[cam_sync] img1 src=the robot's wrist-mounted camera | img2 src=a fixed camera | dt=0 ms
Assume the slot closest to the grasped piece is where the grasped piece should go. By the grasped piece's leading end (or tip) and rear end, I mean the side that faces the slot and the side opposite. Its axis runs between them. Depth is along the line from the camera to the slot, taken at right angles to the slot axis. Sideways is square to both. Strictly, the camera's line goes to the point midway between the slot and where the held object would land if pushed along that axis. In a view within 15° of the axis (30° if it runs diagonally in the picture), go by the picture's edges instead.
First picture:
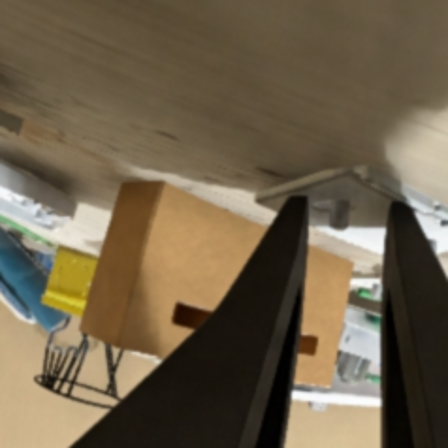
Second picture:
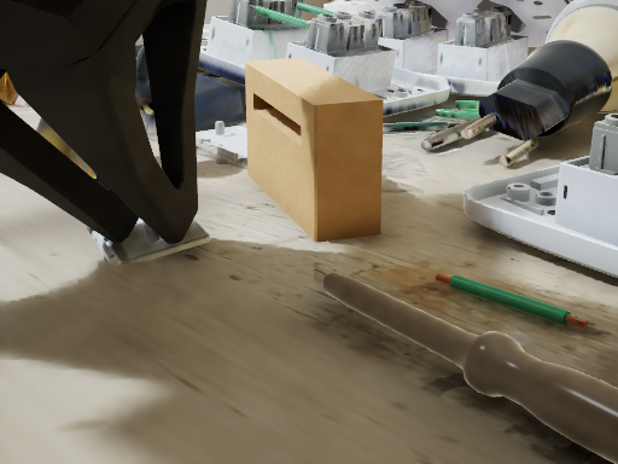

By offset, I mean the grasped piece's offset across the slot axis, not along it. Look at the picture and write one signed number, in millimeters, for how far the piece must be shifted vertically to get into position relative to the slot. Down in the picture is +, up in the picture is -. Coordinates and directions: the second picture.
-25 mm

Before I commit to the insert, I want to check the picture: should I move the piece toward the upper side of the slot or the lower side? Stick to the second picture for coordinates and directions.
Move it toward the upper side in the picture.

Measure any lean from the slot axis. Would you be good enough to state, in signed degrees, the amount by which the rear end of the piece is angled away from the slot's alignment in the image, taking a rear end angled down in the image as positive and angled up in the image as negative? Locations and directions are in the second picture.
+9°

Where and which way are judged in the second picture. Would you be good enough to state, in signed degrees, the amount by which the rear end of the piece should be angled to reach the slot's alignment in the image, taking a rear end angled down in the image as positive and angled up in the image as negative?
-9°

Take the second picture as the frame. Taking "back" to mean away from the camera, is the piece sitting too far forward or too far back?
too far forward
